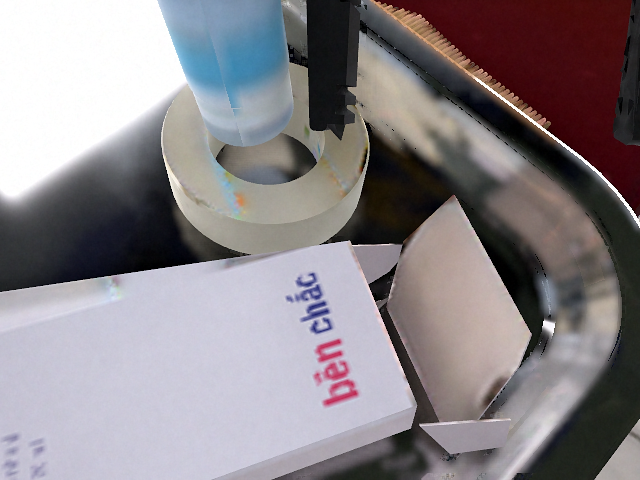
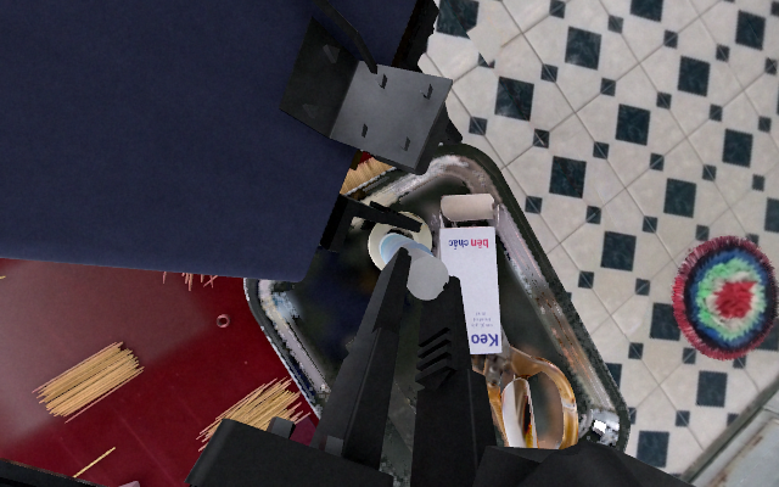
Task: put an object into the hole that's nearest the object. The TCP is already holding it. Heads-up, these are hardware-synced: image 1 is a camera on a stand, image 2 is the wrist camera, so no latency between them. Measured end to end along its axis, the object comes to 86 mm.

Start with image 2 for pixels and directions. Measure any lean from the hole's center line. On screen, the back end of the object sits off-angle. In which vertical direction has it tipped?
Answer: Down

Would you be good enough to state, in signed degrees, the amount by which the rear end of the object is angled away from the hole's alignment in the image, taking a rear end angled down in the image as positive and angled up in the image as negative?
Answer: +6.9°

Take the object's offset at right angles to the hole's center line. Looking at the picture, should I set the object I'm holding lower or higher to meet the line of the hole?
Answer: higher

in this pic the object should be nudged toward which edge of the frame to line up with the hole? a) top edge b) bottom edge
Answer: a

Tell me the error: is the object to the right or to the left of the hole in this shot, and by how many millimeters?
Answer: To the left, 6 millimeters

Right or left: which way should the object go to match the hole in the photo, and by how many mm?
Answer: Right, 6 mm
